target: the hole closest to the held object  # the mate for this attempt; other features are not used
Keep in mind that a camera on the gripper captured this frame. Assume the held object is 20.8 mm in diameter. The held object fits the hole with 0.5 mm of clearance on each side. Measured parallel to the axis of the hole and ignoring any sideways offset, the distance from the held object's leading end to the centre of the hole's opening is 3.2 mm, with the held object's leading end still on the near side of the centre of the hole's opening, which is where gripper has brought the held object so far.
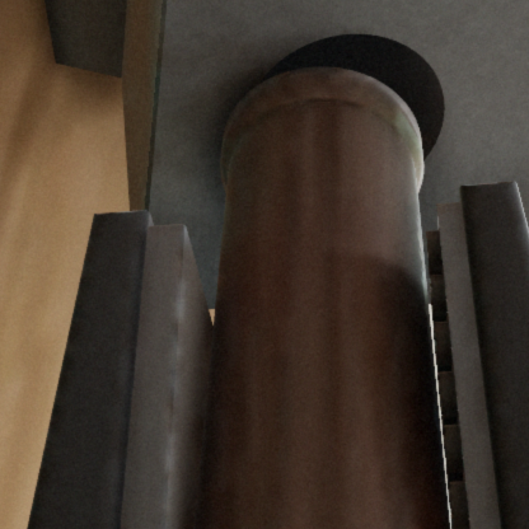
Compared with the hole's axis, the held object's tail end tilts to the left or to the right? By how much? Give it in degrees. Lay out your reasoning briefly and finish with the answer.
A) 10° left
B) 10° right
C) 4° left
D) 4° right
Leading end at [321, 145]
30 mm back along its center line: [322, 369]
If it were straight, that would be at [381, 361]
The difference has a component of 59.8 px to the left
At about 11.85 px/mm, that's 59.8 / 11.85 = 5.0 mm
Its tail end leans asin(5.0 / 30) = 10° that way, so its leading end points to the right
So: A

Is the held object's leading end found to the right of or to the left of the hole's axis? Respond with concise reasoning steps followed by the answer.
Leading end at [321, 145], hole at [345, 120]
Gap along the axis ≈ 3.2 mm
Pushed straight in, it lands at [316, 127]
Its miss has a component of 29.1 px to the left
Scale that way ≈ 9.36 px/mm
Offset = 29.1 / 9.36 = 3.1 mm
So: left
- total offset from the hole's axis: 3.1 mm
